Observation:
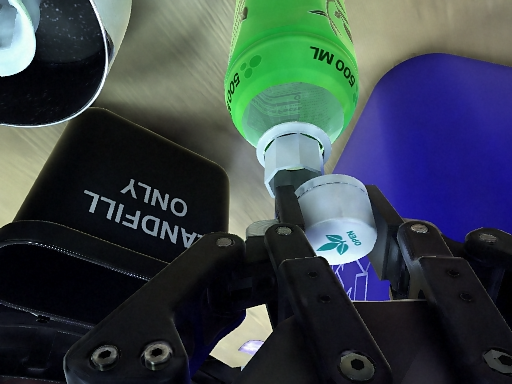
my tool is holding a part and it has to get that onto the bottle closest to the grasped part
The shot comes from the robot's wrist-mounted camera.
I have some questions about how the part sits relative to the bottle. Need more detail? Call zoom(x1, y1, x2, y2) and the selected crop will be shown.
zoom(230, 100, 420, 290)
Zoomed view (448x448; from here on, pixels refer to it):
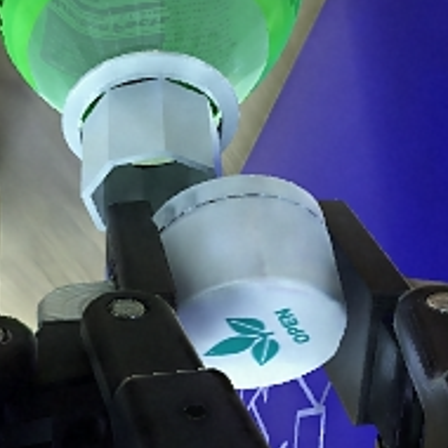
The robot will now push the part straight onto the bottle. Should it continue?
Not yet. Swing the part's rear end 3.4° left, pivoting on its leading end. Move the part 0.0126 m left and 0.0026 m towards the camera. Then push it straight on.
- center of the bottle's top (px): [153, 200]
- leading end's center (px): [232, 235]
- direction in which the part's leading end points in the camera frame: [-0.03, -0.75, 0.66]
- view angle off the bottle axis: 48.9°
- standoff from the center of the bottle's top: 0.0068 m
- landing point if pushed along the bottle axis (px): [228, 204]
